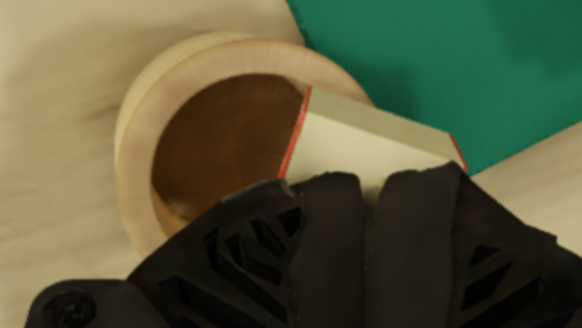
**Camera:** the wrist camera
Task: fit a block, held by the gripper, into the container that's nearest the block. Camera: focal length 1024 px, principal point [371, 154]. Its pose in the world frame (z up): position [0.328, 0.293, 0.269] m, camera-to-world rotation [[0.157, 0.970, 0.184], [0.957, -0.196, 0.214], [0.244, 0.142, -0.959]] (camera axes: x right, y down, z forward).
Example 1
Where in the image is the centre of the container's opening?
[259, 178]

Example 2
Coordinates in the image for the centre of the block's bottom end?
[357, 176]

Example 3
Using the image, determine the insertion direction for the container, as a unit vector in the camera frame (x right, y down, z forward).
[-0.24, -0.14, 0.96]

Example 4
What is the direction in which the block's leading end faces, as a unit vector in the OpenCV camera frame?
[-0.02, -0.21, 0.98]

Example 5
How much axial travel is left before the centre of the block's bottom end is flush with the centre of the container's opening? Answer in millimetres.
Unclear when looking along the axis: roughly 10 to 32 mm. A look from the side would settle it.

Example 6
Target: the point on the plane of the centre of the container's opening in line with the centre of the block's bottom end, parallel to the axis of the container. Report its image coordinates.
[343, 166]

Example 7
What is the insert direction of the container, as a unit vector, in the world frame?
[0.00, 0.00, -1.00]

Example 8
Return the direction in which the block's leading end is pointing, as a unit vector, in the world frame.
[-0.03, 0.23, -0.97]

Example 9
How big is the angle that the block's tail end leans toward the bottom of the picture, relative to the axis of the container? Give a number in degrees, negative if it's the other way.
+4

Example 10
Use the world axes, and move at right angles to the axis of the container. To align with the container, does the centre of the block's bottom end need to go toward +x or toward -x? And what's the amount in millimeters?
-x, 1.0 mm

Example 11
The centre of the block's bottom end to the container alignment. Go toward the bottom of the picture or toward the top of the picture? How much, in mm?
Down, 1.9 mm

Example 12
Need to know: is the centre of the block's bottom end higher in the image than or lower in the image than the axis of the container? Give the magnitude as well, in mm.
Higher, 1.9 mm

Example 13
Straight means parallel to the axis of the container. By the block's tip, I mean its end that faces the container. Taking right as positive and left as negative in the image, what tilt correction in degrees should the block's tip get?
-13°

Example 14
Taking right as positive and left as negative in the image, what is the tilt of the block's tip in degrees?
13°
